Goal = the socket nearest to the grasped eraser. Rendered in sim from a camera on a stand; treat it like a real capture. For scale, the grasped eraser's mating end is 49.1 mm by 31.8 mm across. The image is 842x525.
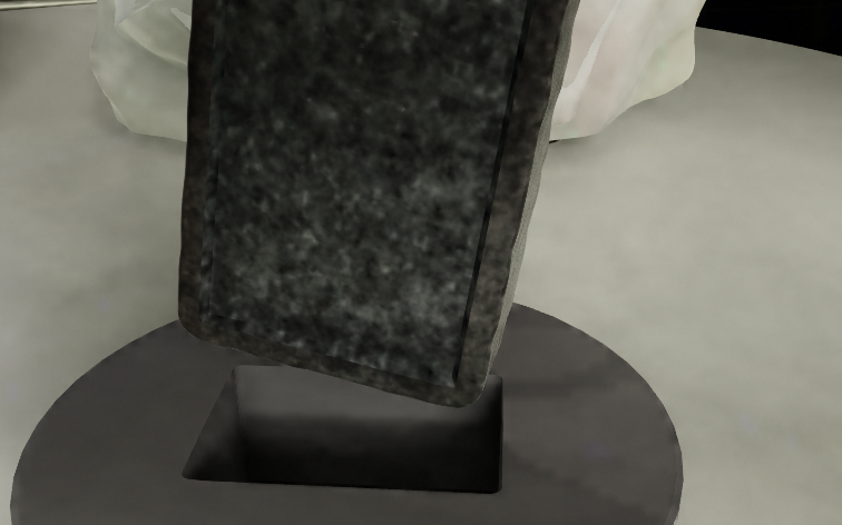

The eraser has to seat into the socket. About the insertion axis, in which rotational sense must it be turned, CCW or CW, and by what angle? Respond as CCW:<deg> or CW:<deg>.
CCW:9
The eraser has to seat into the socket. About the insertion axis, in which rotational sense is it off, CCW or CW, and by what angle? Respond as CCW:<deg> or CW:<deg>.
CW:9
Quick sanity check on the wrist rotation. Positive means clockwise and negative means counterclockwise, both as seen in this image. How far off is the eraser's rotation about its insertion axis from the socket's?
9°
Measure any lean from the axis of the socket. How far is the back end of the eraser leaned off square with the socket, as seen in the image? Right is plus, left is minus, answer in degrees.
9°
